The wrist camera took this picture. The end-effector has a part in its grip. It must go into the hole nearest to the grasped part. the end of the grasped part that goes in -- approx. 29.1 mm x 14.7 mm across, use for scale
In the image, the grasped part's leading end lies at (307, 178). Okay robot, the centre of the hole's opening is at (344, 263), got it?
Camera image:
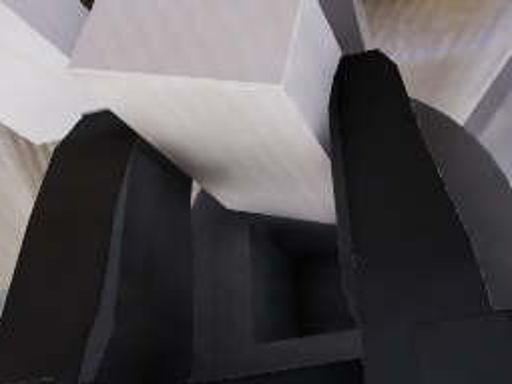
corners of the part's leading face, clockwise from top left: (245, 132), (388, 147), (377, 231), (226, 209)
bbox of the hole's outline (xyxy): [248, 187, 454, 345]
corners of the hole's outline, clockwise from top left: (248, 220), (429, 187), (454, 312), (253, 345)
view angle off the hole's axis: 16.5°
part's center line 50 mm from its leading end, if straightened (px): (212, 63)
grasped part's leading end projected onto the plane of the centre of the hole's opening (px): (309, 182)
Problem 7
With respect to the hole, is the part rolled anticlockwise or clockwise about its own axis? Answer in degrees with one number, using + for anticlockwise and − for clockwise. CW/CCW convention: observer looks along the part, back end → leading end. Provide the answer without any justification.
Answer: -16.7
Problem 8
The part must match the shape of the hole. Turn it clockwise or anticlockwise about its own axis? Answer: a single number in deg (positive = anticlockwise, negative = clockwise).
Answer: 16.7
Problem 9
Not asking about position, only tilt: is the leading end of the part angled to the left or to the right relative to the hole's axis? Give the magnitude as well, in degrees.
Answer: left, 0.2°
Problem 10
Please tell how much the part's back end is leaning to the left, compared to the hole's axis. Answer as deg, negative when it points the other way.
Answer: -0.2
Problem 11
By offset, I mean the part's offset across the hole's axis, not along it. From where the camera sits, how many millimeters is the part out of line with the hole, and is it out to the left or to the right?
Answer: 6 mm, to the left
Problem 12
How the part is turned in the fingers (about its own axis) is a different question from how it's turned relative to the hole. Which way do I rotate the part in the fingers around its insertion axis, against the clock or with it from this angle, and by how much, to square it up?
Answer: Against the clock, 16.7°
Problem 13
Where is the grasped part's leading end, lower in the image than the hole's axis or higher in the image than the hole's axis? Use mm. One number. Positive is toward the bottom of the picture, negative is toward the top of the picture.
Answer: -14
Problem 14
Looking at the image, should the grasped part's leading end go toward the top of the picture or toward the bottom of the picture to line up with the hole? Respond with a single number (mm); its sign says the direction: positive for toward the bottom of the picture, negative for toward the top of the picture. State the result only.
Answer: 14
